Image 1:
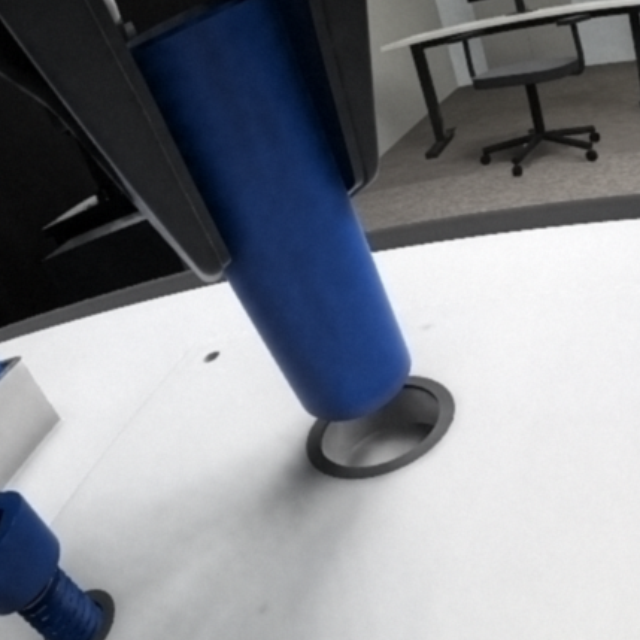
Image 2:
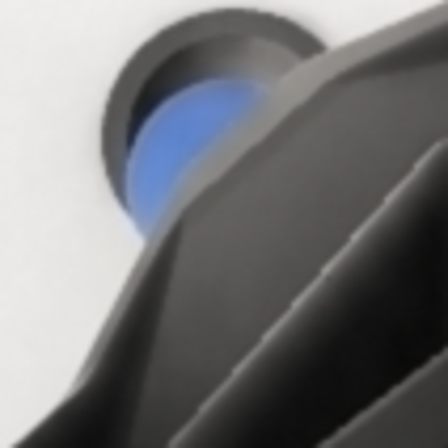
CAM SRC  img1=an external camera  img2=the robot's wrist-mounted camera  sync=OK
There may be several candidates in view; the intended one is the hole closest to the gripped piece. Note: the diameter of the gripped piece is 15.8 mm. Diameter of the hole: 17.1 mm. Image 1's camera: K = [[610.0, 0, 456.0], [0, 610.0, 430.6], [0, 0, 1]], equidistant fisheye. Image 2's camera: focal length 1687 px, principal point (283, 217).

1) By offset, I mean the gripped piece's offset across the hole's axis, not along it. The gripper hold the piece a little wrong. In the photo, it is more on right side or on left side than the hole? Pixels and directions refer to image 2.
Left side

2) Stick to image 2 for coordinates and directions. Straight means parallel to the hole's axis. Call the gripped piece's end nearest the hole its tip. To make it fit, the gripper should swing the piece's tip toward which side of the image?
Right

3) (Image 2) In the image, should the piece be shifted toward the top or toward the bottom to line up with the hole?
Toward the top

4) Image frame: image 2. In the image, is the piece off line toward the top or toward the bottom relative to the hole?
Toward the bottom

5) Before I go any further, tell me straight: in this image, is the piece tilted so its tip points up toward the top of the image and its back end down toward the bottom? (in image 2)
No
